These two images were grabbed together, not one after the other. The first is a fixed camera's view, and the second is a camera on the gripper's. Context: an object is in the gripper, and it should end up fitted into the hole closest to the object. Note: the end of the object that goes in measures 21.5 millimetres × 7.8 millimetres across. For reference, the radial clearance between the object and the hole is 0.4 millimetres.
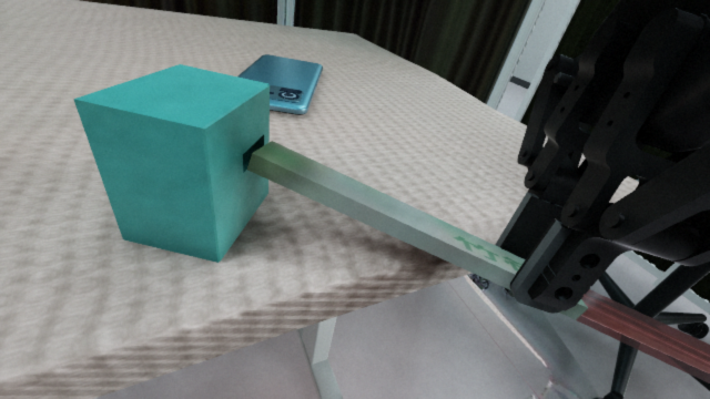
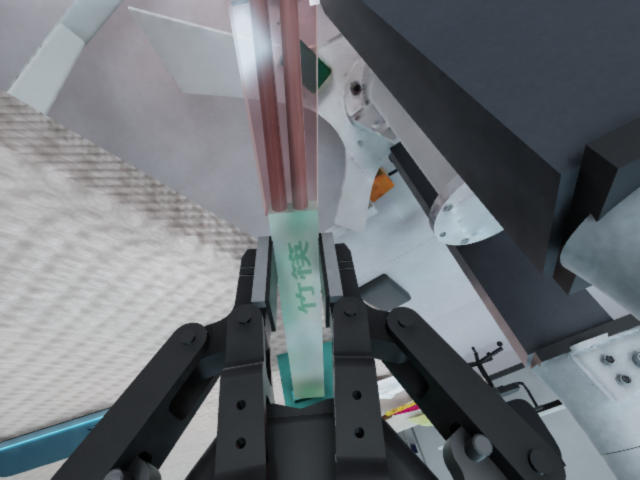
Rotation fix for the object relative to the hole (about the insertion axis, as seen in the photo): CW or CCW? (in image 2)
CCW
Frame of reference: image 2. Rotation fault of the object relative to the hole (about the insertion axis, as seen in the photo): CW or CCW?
CW
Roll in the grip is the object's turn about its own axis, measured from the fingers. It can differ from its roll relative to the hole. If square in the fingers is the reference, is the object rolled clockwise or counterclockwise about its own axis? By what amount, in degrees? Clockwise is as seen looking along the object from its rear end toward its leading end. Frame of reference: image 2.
0°
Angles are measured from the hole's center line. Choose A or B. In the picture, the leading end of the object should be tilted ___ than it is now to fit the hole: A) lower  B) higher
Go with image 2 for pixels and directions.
B
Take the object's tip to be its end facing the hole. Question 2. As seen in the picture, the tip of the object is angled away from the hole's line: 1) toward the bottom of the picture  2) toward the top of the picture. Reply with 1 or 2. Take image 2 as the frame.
1
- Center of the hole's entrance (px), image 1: [254, 152]
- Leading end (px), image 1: [259, 154]
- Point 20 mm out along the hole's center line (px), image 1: [298, 162]
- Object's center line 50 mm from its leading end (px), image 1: [364, 202]
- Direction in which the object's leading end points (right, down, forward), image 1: [-0.91, -0.42, -0.07]
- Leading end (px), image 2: [309, 392]
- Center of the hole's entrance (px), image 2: [307, 393]
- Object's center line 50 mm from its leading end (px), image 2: [305, 352]
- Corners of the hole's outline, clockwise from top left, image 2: [291, 391], [321, 383], [324, 395], [294, 403]
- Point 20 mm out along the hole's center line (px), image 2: [306, 385]
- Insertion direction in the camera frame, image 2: [0.00, 0.63, 0.78]
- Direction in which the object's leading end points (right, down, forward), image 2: [0.02, 0.79, 0.61]
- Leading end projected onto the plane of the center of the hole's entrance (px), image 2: [309, 393]
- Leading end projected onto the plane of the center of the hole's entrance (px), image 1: [253, 152]
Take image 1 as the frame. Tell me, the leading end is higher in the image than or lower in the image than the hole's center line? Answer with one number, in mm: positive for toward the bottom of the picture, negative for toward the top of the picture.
0
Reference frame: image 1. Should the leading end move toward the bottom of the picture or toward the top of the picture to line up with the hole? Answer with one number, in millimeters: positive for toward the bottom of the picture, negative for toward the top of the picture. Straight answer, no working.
0
